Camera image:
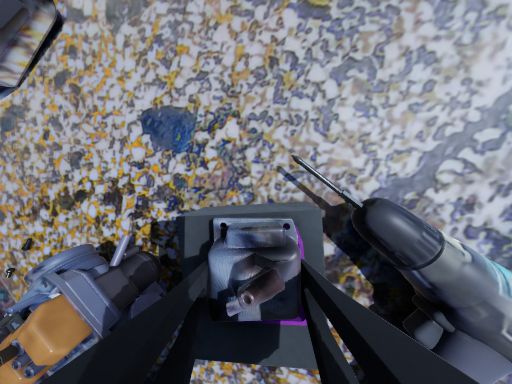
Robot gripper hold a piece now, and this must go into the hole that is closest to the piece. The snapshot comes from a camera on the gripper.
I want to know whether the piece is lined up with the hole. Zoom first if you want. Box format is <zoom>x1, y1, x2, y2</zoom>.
<zoom>90, 134, 340, 384</zoom>
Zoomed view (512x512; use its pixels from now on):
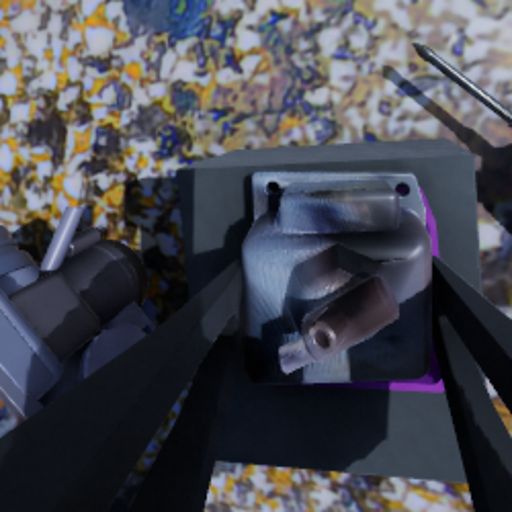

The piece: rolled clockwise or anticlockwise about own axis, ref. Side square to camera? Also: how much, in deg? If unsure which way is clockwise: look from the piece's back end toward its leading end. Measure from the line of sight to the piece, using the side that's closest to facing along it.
Clockwise, 2 degrees

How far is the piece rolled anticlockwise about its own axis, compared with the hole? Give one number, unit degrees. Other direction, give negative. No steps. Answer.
-5

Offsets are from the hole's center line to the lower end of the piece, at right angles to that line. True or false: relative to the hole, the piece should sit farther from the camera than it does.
True

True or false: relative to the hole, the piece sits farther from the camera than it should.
False

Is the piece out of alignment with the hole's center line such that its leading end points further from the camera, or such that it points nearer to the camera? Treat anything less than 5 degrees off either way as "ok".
ok

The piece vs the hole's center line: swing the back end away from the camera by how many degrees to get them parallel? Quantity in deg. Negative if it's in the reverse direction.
2

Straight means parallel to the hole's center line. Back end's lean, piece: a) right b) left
a

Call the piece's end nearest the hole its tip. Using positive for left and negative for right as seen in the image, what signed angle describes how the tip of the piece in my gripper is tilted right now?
8°

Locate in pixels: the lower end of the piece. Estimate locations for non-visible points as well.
[339, 267]

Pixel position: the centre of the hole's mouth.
[353, 290]

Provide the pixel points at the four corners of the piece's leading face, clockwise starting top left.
[253, 169], [428, 171], [422, 361], [253, 360]

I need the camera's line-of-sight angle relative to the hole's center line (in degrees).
32 degrees

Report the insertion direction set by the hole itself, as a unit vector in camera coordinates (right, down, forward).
[0.14, -0.06, 0.99]

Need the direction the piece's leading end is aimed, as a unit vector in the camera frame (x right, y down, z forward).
[-0.01, -0.05, 1.00]

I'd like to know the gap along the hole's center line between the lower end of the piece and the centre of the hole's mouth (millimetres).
5.8 mm

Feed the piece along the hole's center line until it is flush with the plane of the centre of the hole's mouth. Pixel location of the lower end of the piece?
[342, 258]
